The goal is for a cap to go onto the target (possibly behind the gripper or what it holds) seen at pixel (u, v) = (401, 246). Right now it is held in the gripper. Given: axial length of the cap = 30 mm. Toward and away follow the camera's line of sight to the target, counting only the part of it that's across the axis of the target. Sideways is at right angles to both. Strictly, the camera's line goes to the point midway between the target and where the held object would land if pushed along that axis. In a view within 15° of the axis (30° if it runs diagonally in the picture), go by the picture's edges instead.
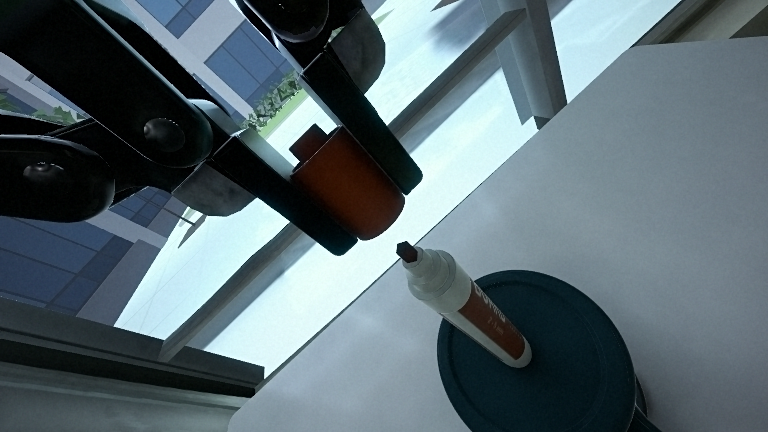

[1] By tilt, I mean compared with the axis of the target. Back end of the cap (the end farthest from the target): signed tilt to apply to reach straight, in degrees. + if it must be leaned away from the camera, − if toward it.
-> -11°
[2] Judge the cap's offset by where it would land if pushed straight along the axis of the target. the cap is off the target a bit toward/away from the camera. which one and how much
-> away, 7.4 mm
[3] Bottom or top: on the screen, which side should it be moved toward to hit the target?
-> bottom
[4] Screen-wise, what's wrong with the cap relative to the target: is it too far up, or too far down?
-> It's too far up on the screen.
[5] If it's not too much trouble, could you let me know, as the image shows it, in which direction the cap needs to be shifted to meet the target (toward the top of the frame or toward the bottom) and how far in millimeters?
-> Toward the bottom of the frame, 2.4 mm
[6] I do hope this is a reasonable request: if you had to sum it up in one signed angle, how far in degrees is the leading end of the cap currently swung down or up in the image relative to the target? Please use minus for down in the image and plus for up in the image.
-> -2°
